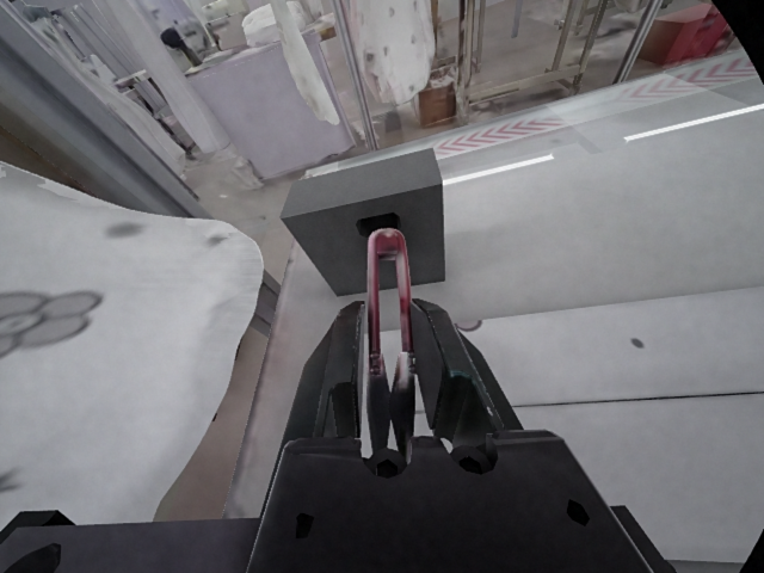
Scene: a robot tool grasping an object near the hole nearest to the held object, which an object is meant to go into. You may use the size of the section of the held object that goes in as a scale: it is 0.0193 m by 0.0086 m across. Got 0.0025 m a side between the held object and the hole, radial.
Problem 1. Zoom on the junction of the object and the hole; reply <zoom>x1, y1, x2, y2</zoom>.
<zoom>320, 160, 540, 380</zoom>
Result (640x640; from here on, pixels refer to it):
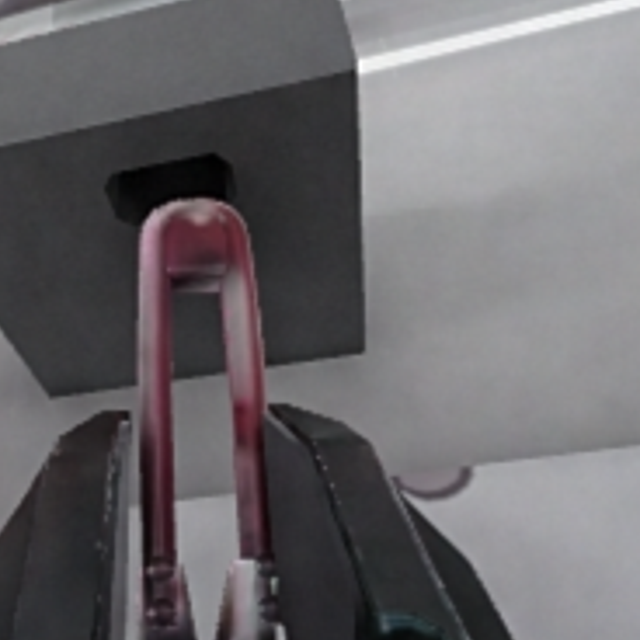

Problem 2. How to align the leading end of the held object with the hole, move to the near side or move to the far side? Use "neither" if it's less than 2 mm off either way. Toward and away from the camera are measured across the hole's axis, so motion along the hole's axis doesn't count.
Far side

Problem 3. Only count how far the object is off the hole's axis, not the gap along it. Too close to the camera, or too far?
Too close.

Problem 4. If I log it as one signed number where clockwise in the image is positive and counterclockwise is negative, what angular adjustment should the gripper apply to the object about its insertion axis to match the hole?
-13°

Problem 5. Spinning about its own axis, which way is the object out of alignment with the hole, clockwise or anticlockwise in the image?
It's out clockwise.

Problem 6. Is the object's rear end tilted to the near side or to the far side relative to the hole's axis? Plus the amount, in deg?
11° to the far side

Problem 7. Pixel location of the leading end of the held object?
(193, 206)

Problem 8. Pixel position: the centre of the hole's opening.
(171, 191)

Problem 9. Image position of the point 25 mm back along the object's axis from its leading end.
(198, 330)

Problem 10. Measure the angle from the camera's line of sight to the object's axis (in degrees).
53

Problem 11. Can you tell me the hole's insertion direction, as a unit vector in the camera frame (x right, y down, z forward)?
[-0.01, -0.82, 0.58]

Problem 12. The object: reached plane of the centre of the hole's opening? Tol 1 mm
No

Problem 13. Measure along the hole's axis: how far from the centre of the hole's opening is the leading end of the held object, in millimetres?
7.6 mm

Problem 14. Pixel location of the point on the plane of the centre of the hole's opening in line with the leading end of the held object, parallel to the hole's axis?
(192, 179)

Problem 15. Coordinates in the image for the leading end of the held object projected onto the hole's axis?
(171, 219)

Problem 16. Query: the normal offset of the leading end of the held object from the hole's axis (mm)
5.0
